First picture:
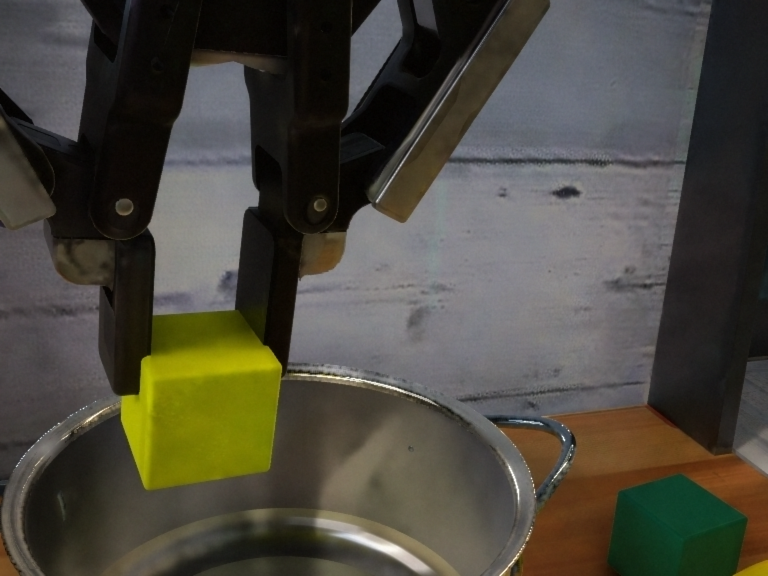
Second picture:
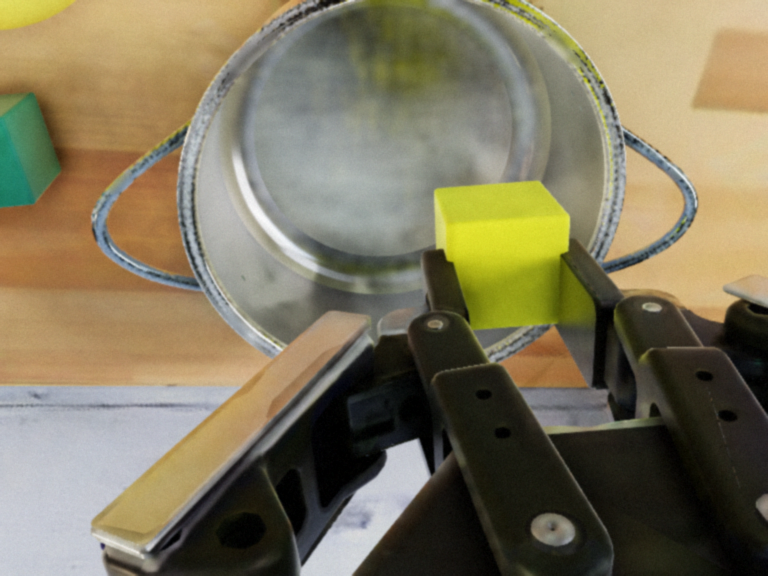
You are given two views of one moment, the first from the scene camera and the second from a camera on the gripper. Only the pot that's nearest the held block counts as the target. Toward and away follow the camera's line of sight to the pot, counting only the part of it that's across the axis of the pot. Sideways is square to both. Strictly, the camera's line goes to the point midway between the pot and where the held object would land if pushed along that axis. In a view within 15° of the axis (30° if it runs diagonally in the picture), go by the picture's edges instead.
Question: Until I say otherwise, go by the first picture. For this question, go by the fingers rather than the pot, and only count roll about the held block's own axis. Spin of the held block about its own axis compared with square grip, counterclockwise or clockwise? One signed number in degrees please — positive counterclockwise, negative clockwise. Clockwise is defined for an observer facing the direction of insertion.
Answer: 0
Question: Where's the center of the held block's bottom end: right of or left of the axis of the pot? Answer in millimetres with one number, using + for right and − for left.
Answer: -20.8
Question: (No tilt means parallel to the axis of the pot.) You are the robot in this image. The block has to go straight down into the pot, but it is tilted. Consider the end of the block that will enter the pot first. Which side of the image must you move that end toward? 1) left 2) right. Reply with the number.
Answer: 2
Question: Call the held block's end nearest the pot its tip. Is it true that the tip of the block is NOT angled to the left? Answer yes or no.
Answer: no
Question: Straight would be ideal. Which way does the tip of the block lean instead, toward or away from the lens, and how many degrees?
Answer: Away from the lens, 6°
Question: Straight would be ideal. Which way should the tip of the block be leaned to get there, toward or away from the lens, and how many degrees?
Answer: Toward the lens, 6°
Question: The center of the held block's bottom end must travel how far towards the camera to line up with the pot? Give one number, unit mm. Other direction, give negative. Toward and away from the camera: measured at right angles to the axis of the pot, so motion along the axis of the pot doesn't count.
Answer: -4.5
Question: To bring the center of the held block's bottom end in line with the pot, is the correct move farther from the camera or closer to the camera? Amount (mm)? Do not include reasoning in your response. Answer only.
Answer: 4.5 mm farther
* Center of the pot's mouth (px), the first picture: x=278, y=473
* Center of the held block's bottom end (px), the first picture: x=193, y=446
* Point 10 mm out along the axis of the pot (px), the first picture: x=279, y=439
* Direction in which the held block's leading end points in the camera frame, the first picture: [-0.16, 0.91, 0.39]
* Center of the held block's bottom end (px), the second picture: x=486, y=233
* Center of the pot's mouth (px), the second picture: x=406, y=216
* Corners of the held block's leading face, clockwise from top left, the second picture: x=433, y=187, x=540, y=179, x=536, y=276, x=437, y=283
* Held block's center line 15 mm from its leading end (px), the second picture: x=496, y=253
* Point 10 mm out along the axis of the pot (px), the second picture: x=411, y=232
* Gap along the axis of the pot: 11.7 mm
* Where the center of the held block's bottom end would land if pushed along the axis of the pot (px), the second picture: x=477, y=215
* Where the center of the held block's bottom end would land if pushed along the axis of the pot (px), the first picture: x=194, y=487
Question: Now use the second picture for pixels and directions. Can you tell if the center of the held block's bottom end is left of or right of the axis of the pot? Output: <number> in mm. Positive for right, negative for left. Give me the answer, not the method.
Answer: 19.5
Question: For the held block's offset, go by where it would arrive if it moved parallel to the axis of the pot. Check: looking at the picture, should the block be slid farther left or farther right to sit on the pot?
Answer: Farther left
